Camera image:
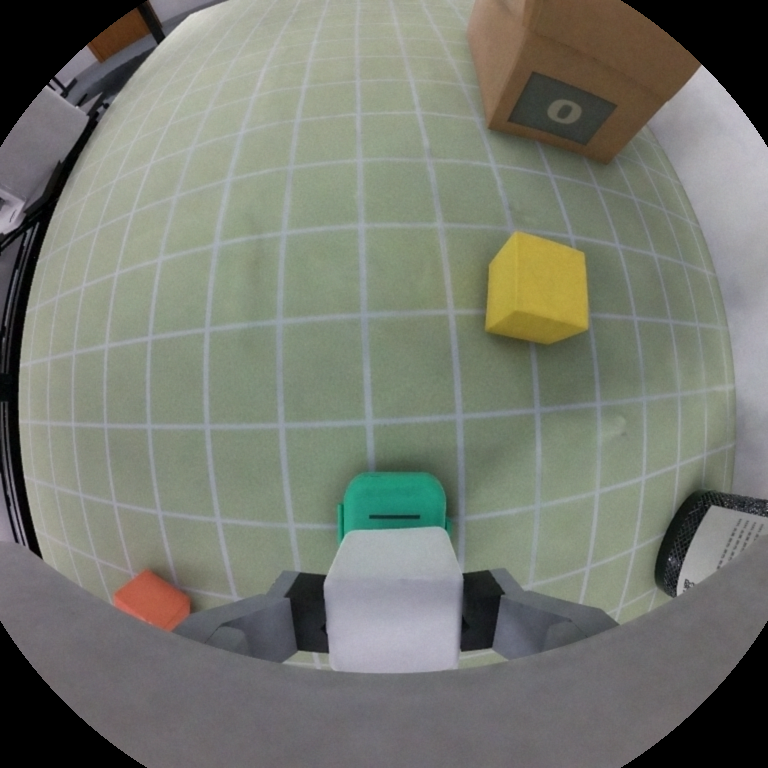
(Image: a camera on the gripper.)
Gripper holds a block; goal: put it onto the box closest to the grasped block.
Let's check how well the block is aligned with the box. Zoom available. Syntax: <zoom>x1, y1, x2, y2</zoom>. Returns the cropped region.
<zoom>300, 440, 520, 660</zoom>
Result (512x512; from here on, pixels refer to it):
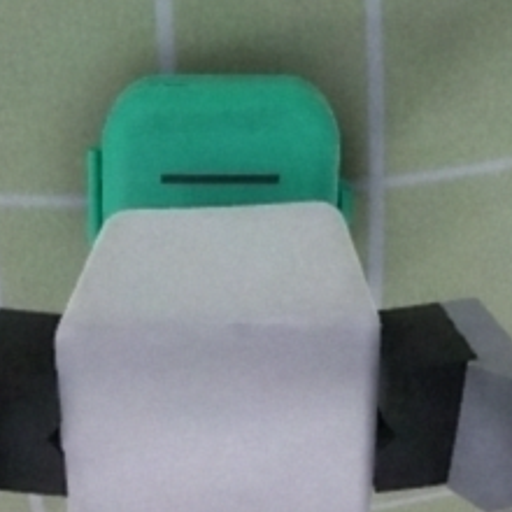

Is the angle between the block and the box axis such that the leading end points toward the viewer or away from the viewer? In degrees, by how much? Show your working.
If it were straight, the block would be seen about 31° from end-on
It's seen about 25° from end-on
Its back end leans 31 - 25 = 6° toward the viewer, so its leading end points away from the viewer
=> away, 6°

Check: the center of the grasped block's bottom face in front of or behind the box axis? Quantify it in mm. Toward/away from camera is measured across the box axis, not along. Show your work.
Leading end at (223, 309), box at (219, 247)
Gap along the axis ≈ 20.9 mm
Pushed straight on, it lands at (217, 247)
Its miss has a component of 0.4 px away from the viewer
Scale that way ≈ 5.17 px/mm
Offset = 0.4 / 5.17 = 0.1 mm
=> behind, 0.1 mm

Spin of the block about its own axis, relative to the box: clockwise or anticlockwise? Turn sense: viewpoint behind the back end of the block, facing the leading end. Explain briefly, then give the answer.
Across its leading end, its midline runs from (105, 310) to (341, 301)
Matched to the box, that would run from (105, 306) to (340, 306)
So it's rolled about 2° anticlockwise
=> anticlockwise

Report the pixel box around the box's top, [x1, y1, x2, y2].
[110, 116, 331, 355]

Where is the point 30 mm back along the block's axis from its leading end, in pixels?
(231, 424)

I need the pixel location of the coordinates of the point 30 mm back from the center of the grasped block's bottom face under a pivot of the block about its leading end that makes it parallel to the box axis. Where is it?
(237, 445)
